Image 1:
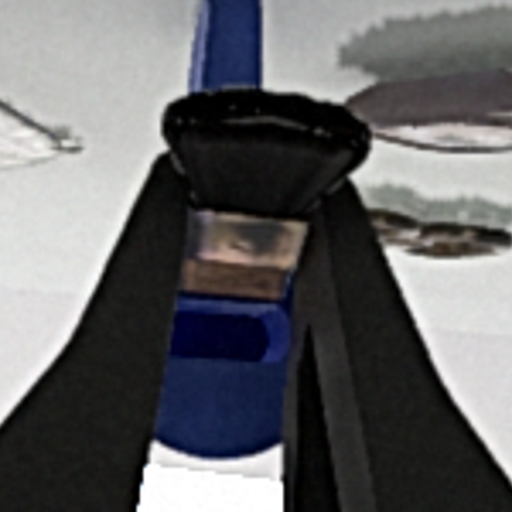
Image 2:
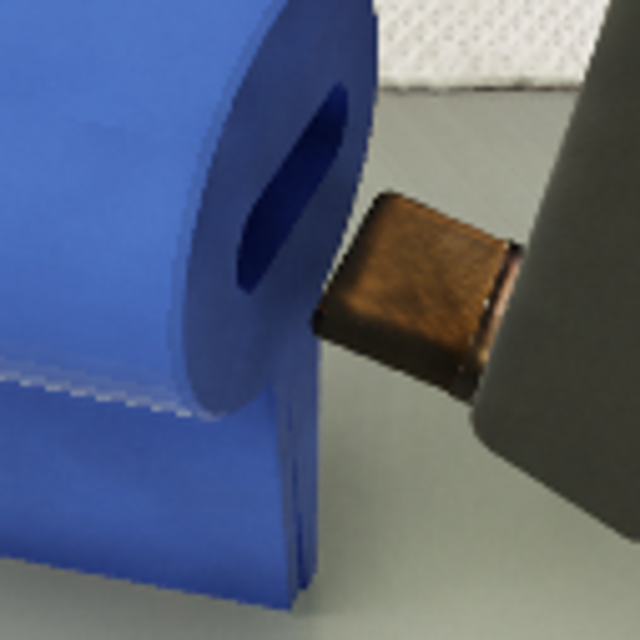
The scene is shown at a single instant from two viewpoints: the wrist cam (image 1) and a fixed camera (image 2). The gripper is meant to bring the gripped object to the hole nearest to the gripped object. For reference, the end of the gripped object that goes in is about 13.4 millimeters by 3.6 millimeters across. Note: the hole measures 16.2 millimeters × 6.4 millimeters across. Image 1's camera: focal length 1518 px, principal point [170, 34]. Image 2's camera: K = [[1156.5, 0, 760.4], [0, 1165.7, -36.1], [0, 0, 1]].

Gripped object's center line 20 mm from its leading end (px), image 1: [249, 207]
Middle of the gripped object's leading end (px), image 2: [344, 253]
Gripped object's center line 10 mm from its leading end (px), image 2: [485, 315]
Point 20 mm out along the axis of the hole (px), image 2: [607, 242]
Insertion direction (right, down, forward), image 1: [-0.04, 0.23, 0.97]
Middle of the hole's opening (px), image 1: [220, 330]
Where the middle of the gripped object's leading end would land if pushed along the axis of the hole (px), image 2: [294, 244]

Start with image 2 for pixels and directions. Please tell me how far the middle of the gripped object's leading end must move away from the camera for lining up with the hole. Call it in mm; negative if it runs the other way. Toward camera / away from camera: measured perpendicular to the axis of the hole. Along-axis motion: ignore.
-3.0

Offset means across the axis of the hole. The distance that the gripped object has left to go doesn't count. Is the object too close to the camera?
No.
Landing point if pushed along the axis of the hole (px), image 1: [228, 287]

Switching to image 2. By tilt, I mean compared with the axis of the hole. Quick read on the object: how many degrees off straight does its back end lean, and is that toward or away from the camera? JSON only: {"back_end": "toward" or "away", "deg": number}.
{"back_end": "away", "deg": 14}
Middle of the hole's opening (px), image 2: [297, 181]
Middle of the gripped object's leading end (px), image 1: [231, 285]
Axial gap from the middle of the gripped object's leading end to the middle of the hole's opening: 3.3 mm
